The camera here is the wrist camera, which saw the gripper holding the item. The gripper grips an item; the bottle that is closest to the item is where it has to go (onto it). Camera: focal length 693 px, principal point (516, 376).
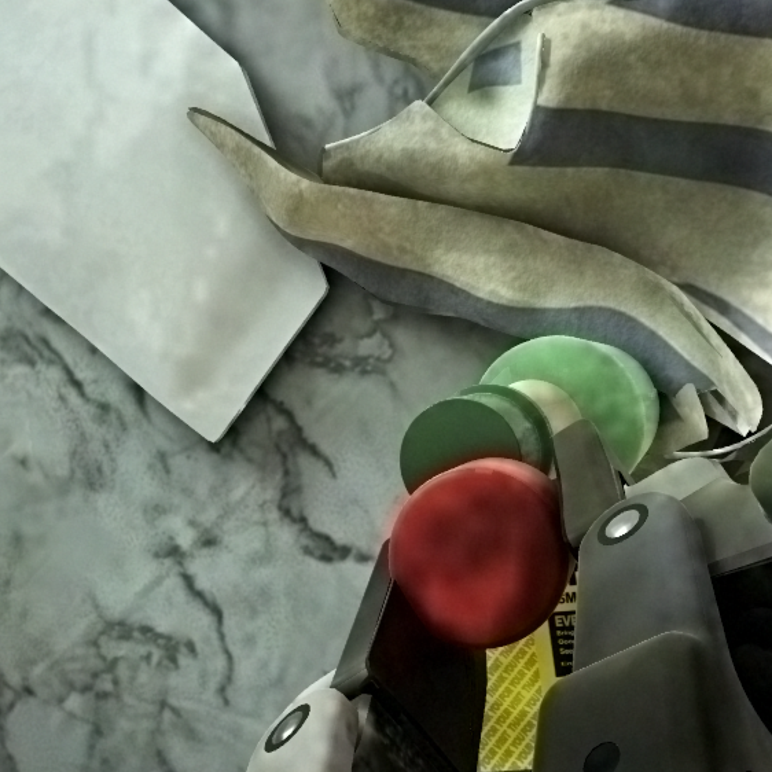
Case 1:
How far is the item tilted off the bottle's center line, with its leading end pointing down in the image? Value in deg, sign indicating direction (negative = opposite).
0

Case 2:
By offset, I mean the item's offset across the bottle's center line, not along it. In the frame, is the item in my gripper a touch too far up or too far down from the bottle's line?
down

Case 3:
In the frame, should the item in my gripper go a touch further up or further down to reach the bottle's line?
up

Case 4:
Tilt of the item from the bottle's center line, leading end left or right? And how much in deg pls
0°

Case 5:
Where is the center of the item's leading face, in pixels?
(496, 539)

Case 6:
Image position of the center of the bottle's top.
(459, 462)

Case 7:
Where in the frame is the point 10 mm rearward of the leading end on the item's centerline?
(480, 555)

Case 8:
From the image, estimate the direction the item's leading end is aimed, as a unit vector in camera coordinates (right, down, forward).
[0.19, 0.00, 0.98]

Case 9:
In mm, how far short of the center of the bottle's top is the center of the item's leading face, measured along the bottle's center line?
3 mm

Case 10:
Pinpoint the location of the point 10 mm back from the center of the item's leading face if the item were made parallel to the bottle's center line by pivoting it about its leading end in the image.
(480, 555)

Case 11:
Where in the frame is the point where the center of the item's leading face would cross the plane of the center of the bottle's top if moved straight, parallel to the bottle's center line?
(500, 534)
